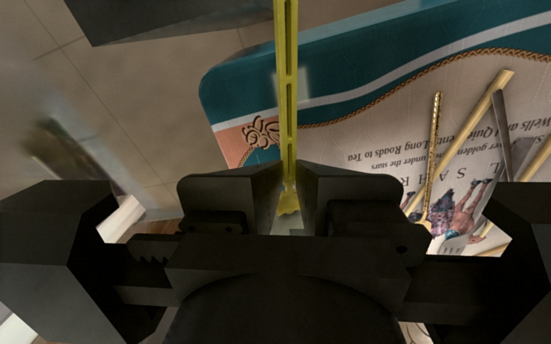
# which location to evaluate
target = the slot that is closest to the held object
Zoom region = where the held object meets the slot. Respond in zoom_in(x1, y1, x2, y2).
zoom_in(240, 100, 400, 260)
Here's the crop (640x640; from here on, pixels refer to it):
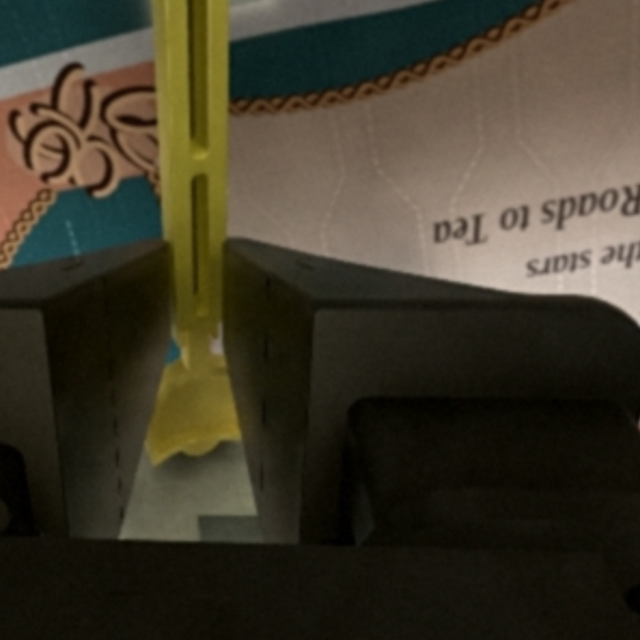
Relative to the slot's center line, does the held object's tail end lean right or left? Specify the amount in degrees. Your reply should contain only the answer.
Right, 4°
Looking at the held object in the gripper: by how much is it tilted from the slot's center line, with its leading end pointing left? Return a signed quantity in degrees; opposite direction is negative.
+4
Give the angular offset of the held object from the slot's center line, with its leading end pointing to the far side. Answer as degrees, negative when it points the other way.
+1
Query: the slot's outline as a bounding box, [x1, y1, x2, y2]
[194, 514, 328, 546]
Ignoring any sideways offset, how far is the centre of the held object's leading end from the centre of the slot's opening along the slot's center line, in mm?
8.3 mm
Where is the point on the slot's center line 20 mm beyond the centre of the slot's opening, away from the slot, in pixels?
(255, 460)
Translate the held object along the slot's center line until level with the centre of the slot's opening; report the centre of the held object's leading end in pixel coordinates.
(201, 474)
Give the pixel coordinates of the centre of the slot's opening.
(260, 529)
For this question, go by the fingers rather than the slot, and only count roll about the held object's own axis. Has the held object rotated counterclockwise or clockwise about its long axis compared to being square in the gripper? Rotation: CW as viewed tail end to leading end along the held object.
Counterclockwise
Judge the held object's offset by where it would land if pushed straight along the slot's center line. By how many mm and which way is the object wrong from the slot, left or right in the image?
10.9 mm left
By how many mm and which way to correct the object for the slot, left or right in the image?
10.9 mm right
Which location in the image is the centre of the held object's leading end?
(197, 447)
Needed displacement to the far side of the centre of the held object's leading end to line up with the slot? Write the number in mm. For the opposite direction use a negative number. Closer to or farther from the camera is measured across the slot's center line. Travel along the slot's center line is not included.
-15.4
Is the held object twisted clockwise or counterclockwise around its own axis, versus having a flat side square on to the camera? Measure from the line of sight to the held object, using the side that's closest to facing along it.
Counterclockwise
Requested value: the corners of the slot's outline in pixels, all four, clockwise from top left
(197, 514), (325, 516), (328, 546), (194, 543)
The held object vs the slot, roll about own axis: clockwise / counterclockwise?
Counterclockwise
